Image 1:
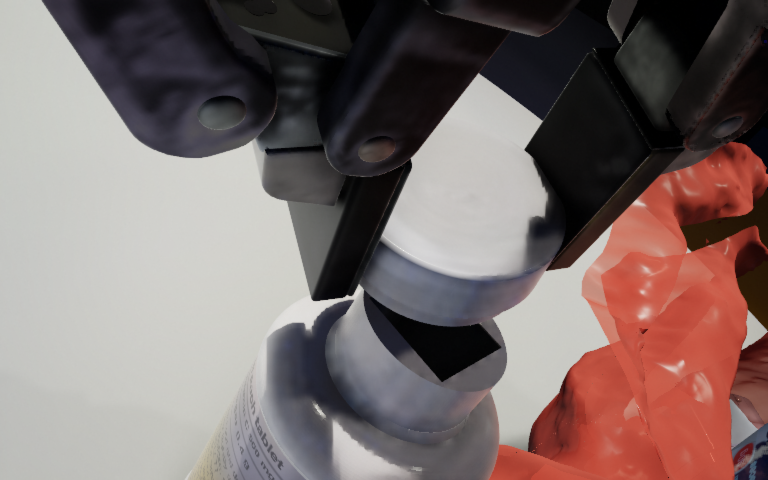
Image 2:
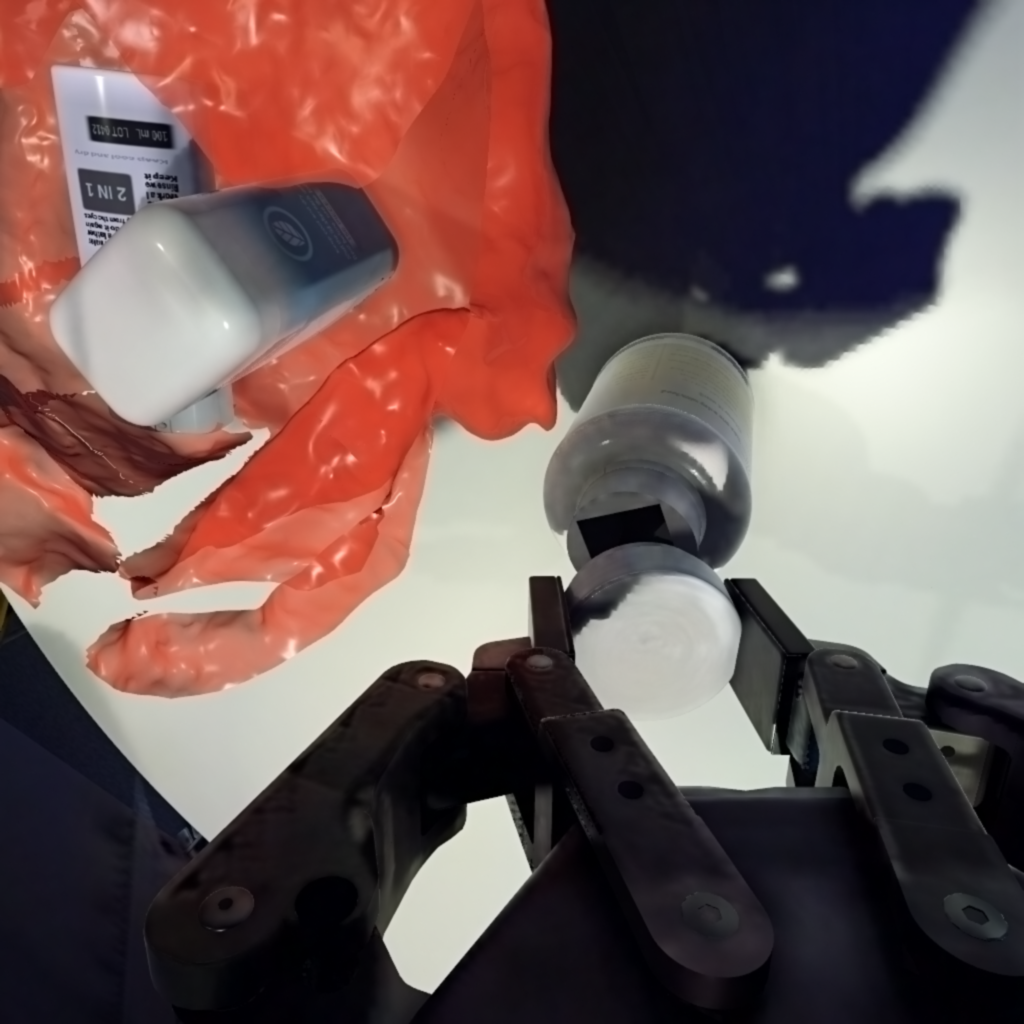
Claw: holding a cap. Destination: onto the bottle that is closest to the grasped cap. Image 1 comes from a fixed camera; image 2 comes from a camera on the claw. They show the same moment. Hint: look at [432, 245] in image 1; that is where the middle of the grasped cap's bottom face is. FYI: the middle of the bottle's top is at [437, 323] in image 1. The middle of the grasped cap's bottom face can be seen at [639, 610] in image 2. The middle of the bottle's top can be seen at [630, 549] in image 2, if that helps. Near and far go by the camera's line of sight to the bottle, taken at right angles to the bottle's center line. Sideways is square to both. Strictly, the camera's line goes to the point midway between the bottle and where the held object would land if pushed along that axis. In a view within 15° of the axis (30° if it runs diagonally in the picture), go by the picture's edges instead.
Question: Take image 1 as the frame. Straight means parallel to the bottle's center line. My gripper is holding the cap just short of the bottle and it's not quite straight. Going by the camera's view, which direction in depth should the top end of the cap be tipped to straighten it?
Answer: Away from the camera
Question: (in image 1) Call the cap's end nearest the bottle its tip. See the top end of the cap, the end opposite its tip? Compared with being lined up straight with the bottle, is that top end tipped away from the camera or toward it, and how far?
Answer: Toward the camera, 15 degrees.
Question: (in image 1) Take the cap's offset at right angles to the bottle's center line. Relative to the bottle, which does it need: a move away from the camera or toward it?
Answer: toward
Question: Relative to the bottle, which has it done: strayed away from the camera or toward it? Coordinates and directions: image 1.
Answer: away
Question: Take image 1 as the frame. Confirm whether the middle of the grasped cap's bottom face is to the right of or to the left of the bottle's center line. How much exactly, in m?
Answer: left, 0.0093 m
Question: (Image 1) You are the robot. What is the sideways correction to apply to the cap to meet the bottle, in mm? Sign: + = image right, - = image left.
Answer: +9.3 mm
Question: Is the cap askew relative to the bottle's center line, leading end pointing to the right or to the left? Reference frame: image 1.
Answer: right
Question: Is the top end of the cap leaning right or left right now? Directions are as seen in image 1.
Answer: Left
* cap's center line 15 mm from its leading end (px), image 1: [456, 189]
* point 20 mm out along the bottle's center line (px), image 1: [492, 251]
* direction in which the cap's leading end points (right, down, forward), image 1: [-0.22, 0.65, 0.73]
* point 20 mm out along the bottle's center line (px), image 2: [616, 597]
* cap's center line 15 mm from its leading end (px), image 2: [650, 649]
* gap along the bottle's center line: 0.0124 m
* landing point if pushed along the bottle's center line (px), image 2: [646, 580]
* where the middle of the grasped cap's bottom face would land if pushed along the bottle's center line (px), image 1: [402, 289]
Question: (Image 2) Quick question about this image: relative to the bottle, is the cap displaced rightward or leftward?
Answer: It's displaced rightward.
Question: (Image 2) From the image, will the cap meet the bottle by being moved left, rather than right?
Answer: Yes
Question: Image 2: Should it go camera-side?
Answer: Yes.
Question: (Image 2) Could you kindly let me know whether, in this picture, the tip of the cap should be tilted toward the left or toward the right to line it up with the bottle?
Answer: The tip should be tilted toward the right.
